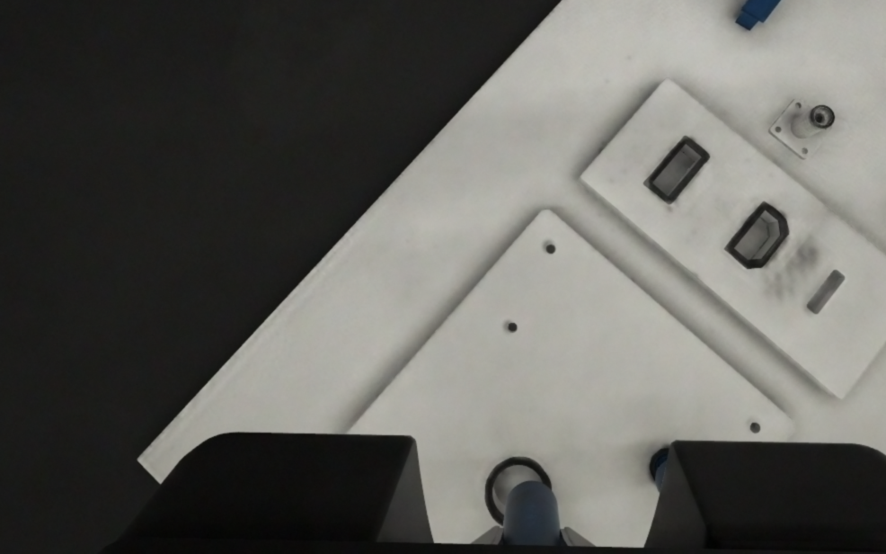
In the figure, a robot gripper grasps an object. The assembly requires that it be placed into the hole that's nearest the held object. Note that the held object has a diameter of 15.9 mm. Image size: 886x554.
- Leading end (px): [531, 507]
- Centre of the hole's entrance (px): [518, 492]
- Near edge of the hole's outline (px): [518, 464]
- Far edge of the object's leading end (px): [531, 536]
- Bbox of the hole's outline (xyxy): [492, 465, 544, 520]
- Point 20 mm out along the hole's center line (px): [517, 519]
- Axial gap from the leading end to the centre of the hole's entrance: 13.9 mm
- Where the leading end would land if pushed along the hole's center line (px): [531, 490]

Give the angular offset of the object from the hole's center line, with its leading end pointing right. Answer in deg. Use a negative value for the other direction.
0.5

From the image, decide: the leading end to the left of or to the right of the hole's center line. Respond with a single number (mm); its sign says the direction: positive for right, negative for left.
4.1
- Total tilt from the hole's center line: 1.2°
